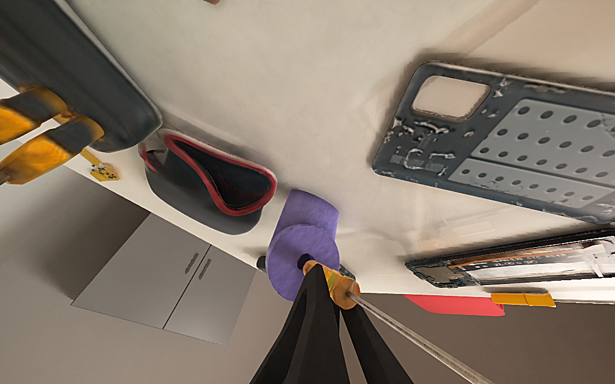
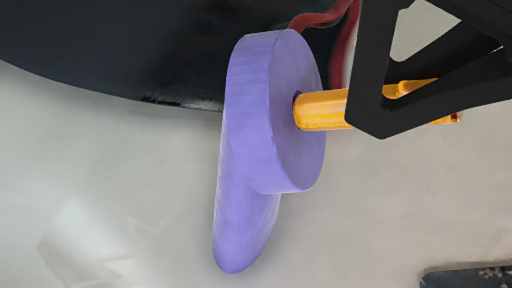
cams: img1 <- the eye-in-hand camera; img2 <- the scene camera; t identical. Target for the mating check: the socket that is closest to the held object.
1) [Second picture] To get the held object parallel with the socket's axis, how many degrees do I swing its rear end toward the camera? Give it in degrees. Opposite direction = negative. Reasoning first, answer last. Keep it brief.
Leading end at [297, 112]
10 mm back along its center line: [325, 110]
If it were straight, that would be at [325, 110]
The difference has a component of 0.1 px away from the camera
At about 0.98 px/mm, that's 0.1 / 0.98 = 0.1 mm
Its rear end leans asin(0.1 / 10) = 1° that way, so its leading end points toward the camera
Answer: +1
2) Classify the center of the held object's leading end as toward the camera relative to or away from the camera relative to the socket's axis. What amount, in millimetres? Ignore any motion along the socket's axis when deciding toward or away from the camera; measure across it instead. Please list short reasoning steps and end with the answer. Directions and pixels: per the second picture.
The second picture: leading end at [297, 112], socket at [299, 110]
The first picture: leading end at [310, 268], socket at [306, 263]
Let g be the gap along the axis, d the offset away from the second picture's camera, and s the offset downward in the second picture
s ≈ 0.8 mm
In the second picture it looks -0.9 mm out along the axis: 0.94 g + 0.35 d = -0.9
In the first picture it looks 4.4 mm out along the axis: 0.37 g - 0.81 d + 0.45 s = 4.4
Solving: g = 0.8 mm, d = -4.6 mm
Answer: toward, 4.6 mm
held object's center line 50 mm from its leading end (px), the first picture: [344, 291]
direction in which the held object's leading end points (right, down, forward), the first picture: [-0.32, 0.13, 0.94]
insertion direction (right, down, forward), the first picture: [-0.32, 0.12, 0.94]
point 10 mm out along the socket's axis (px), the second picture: [327, 107]
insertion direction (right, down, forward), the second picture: [-0.92, 0.08, 0.39]
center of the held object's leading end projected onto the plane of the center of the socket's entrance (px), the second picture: [295, 113]
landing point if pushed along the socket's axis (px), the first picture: [309, 268]
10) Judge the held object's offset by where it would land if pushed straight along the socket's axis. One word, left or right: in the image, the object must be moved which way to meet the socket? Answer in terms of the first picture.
left
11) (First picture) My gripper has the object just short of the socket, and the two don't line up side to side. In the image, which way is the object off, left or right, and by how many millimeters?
Right, 2.7 mm
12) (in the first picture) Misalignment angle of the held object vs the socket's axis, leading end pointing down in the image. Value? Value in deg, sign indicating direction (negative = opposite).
+1
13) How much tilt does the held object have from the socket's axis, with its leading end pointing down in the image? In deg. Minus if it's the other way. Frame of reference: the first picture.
+1
